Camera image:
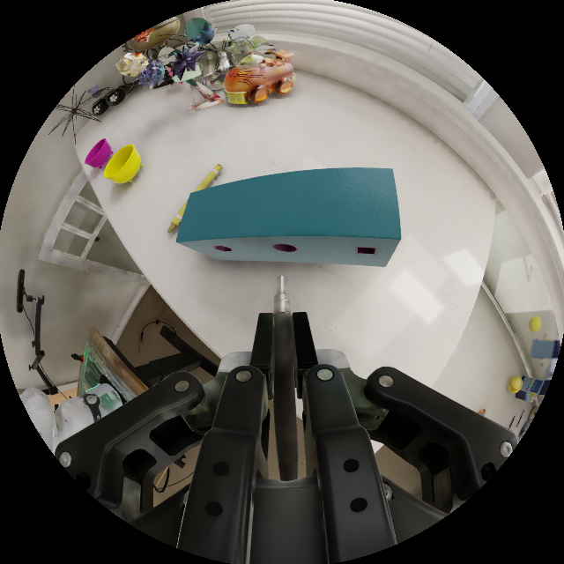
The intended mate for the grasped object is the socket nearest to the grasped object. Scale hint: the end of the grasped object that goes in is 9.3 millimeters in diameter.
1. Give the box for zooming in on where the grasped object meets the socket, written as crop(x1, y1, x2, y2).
crop(220, 210, 350, 340)
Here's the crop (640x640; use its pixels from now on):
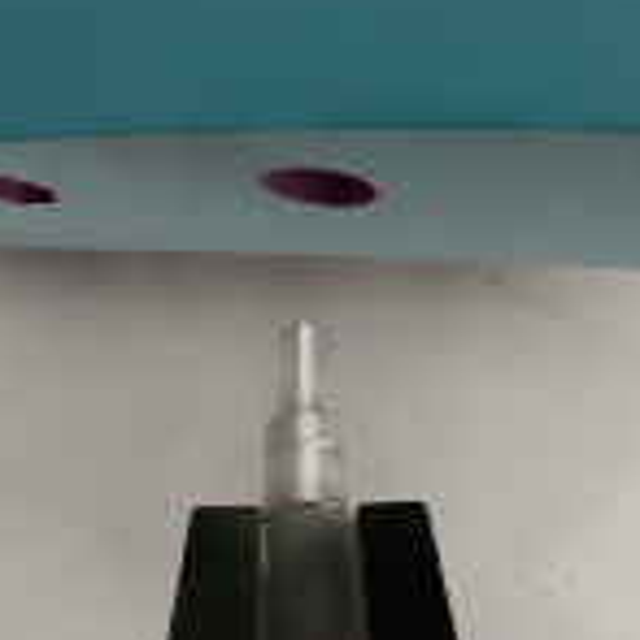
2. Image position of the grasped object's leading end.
(301, 334)
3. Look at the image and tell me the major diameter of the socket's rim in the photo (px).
115
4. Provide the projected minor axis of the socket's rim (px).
35
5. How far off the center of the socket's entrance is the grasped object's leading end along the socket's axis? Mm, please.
18 mm
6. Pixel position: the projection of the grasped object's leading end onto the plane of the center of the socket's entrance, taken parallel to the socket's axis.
(320, 188)
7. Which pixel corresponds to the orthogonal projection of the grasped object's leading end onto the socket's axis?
(301, 334)
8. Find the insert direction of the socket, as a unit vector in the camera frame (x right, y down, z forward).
[0.13, -0.98, 0.13]
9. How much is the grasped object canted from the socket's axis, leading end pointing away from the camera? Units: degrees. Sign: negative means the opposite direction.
18
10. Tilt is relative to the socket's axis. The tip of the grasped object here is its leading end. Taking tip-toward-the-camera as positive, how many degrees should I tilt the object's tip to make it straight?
18 degrees
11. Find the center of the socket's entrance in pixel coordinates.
(320, 188)
